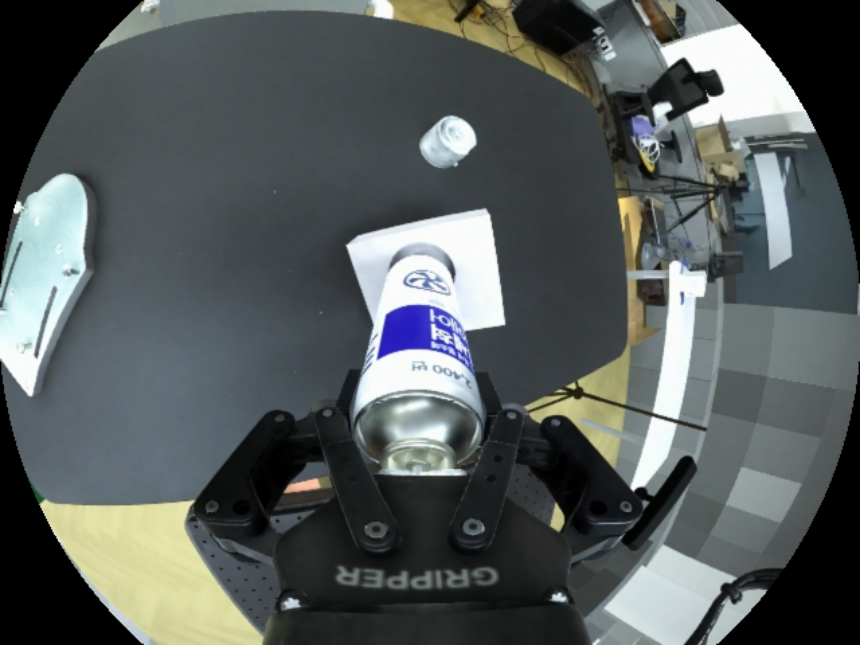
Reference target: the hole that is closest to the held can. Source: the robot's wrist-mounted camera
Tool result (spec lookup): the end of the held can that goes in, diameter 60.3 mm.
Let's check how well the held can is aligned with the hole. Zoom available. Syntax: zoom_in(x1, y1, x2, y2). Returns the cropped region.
zoom_in(210, 160, 540, 490)
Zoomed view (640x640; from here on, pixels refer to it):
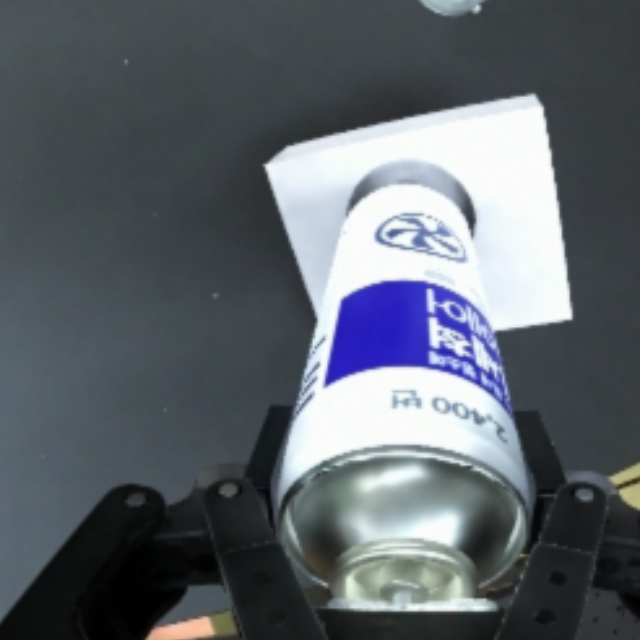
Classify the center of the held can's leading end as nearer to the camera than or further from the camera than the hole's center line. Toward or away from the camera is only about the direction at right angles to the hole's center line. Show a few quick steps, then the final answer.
Leading end at x=405, y=242, hole at x=410, y=222
Gap along the axis ≈ 4.5 mm
Pushed straight in, it lands at x=406, y=238
Its miss has a component of 16.6 px further from the camera
Scale that way ≈ 1.95 px/mm
Offset = 16.6 / 1.95 = 8.5 mm
=> further
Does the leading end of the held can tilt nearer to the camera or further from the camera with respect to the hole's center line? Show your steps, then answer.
Leading end at x=405, y=242
50 mm back along its center line: x=405, y=293
If it were straight, that would be at x=391, y=293
The difference has a component of 3.3 px nearer to the camera
At about 2.23 px/mm, that's 3.3 / 2.23 = 1.5 mm
Its rear end leans asin(1.5 / 50) = 2° that way, so its leading end points further from the camera
=> further
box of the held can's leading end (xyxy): [344, 183, 467, 296]
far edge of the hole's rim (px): x=394, y=277
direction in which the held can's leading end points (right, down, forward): [-0.03, -0.51, 0.86]
